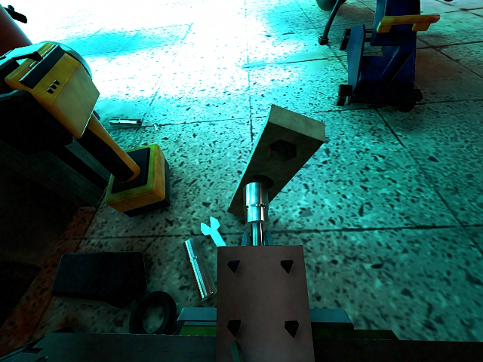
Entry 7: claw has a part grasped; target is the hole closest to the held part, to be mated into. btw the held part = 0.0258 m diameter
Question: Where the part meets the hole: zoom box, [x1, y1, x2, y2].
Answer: [200, 150, 310, 260]
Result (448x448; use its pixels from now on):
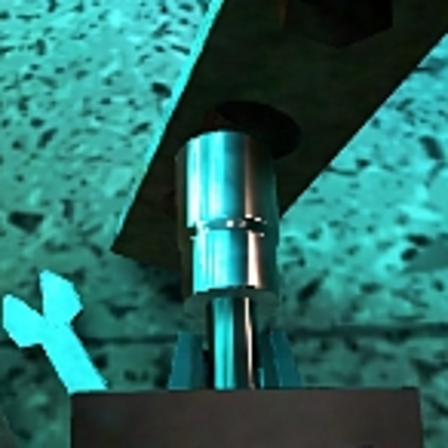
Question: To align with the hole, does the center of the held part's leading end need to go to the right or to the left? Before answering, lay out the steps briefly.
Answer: Leading end at [224, 157], hole at [250, 131]
Gap along the axis ≈ 10.8 mm
Pushed straight in, it lands at [231, 125]
Its miss has a component of 20.2 px to the left
Scale that way ≈ 3.59 px/mm
Offset = 20.2 / 3.59 = 5.6 mm
Answer: right
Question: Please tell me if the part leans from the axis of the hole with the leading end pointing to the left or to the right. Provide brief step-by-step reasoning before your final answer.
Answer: Leading end at [224, 157]
50 mm back along its center line: [233, 338]
If it were straight, that would be at [182, 334]
The difference has a component of 50.5 px to the right
At about 4.32 px/mm, that's 50.5 / 4.32 = 11.7 mm
Its tail end leans asin(11.7 / 50) = 14° that way, so its leading end points to the left
Answer: left
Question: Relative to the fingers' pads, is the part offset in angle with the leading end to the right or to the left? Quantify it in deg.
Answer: 1° left
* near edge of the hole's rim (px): [257, 102]
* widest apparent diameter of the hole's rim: 102 px
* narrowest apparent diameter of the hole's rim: 57 px
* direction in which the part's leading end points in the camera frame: [0.00, -0.82, 0.58]
